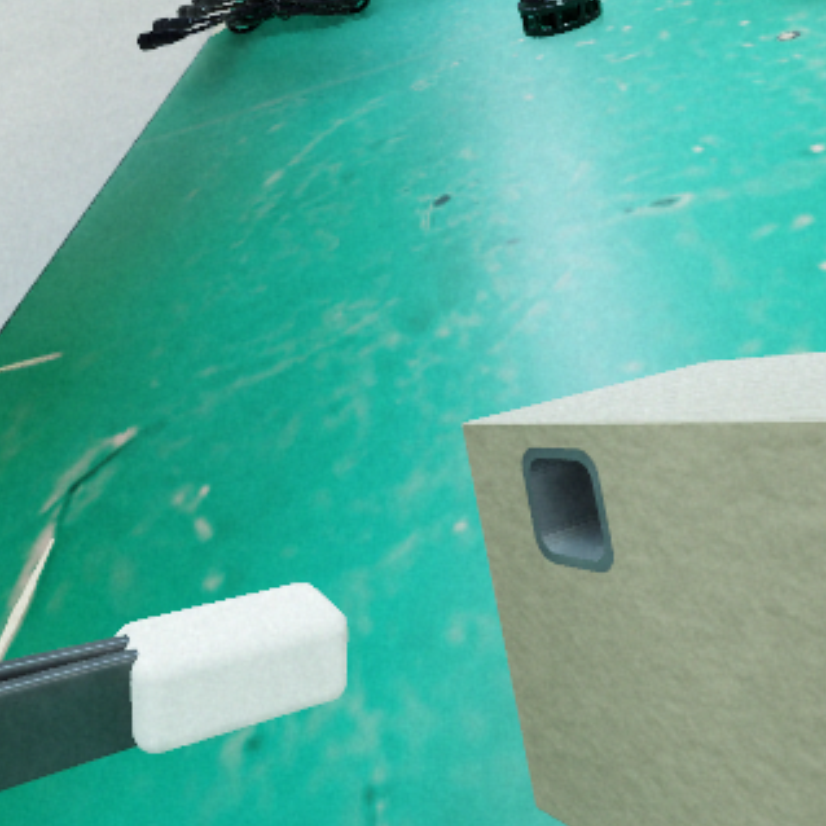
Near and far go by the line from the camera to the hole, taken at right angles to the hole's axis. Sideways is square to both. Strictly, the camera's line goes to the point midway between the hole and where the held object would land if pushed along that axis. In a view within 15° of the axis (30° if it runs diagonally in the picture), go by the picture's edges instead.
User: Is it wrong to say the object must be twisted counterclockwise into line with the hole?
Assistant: No

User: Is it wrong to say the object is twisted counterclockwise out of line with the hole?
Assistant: Yes

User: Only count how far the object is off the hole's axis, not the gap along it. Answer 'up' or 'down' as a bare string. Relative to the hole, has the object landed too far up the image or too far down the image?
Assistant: down

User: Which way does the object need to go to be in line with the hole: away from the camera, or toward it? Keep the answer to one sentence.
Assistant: It needs to go away from the camera.

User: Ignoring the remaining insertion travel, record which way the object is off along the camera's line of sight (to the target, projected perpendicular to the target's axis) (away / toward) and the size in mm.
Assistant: Toward, 3 mm

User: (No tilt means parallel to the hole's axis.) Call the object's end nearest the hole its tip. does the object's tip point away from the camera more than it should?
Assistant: yes

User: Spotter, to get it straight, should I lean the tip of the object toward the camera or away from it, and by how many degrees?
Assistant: Toward the camera, 4°

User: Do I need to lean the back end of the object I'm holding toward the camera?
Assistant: No.

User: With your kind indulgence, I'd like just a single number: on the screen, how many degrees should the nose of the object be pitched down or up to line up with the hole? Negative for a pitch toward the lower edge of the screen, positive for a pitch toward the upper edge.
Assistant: +3°

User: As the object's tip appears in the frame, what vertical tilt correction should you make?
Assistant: Tip tilted up

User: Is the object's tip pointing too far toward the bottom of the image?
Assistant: Yes
